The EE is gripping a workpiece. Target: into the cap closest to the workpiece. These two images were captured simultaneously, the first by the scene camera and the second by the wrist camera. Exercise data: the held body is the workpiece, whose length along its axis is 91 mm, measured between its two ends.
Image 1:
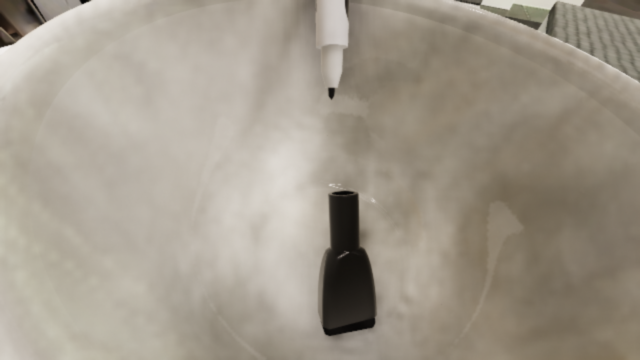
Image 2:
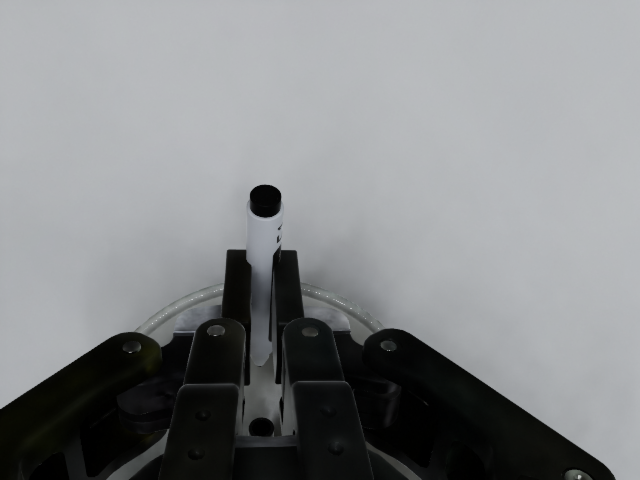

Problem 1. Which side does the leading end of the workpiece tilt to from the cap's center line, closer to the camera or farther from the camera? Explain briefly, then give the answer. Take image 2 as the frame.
If it were straight, the workpiece would be seen about 40° from end-on
It's seen about 28° from end-on
Its back end leans 40 - 28 = 12° closer to the camera, so its leading end points farther from the camera
So: farther

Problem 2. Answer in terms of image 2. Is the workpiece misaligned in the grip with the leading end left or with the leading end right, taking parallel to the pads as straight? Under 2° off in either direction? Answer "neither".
neither

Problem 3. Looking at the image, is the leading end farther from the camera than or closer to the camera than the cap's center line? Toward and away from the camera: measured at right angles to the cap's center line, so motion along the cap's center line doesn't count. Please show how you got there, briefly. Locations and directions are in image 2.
Image 2: leading end at (259, 366), cap at (261, 427)
Image 1: leading end at (331, 100), cap at (343, 193)
Let g be the gap along the axis, d the offset away from image 2's camera, and s the offset to the right in image 2
s ≈ -1.6 mm
In image 2 it looks 21.7 mm out along the axis: 0.57 g + 0.82 d = 21.7
In image 1 it looks 31.1 mm out along the axis: 0.99 g + 0.16 d + 0.04 s = 31.1
Solving: g = 30.6 mm, d = 5.2 mm
So: farther
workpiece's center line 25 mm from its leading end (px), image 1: (332, 14)
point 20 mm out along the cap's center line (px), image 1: (341, 131)
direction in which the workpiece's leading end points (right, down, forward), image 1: [0.00, 0.95, 0.31]
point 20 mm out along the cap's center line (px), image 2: (262, 396)
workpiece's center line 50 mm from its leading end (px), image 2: (262, 288)
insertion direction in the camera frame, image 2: [-0.08, 0.79, 0.61]
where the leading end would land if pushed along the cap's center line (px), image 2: (257, 417)
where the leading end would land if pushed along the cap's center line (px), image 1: (334, 191)
